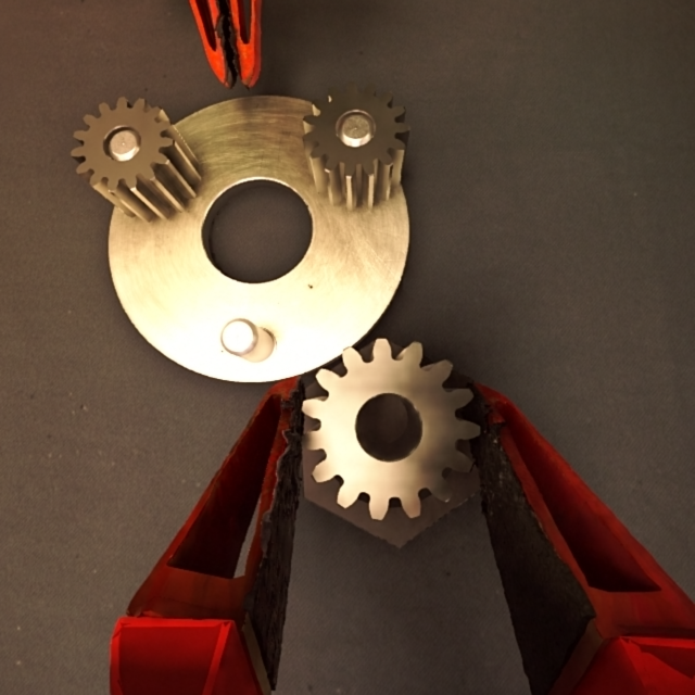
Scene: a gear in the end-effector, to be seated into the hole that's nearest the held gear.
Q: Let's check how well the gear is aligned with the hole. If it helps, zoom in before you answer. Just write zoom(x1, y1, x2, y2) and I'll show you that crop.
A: zoom(270, 280, 610, 620)
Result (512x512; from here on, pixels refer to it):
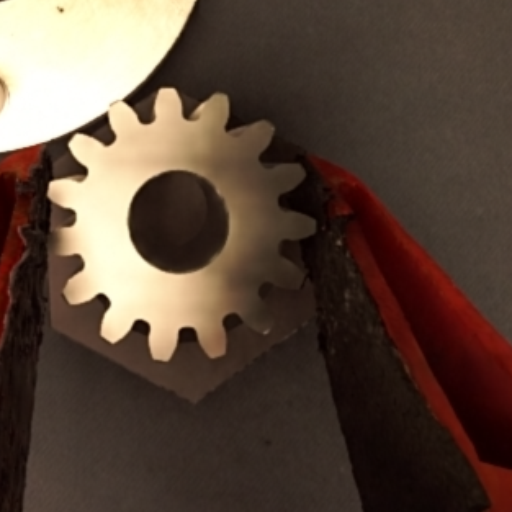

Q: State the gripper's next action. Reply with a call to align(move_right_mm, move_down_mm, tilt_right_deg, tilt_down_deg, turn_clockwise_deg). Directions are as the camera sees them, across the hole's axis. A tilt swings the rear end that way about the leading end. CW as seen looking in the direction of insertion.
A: align(3.1, 6.9, 0, -3, 0)

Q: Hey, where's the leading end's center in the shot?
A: (168, 207)

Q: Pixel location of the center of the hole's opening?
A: (179, 237)

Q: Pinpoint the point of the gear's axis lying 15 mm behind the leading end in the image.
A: (173, 215)

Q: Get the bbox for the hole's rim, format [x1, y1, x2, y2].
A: [80, 136, 282, 342]

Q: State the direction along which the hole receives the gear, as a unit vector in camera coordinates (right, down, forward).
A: [0.04, 0.15, 0.99]

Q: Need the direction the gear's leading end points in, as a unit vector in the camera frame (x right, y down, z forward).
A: [0.04, 0.10, 0.99]

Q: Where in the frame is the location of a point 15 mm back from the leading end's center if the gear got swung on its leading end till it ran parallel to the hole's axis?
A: (173, 210)

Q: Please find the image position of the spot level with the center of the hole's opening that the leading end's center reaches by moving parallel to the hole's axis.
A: (165, 205)
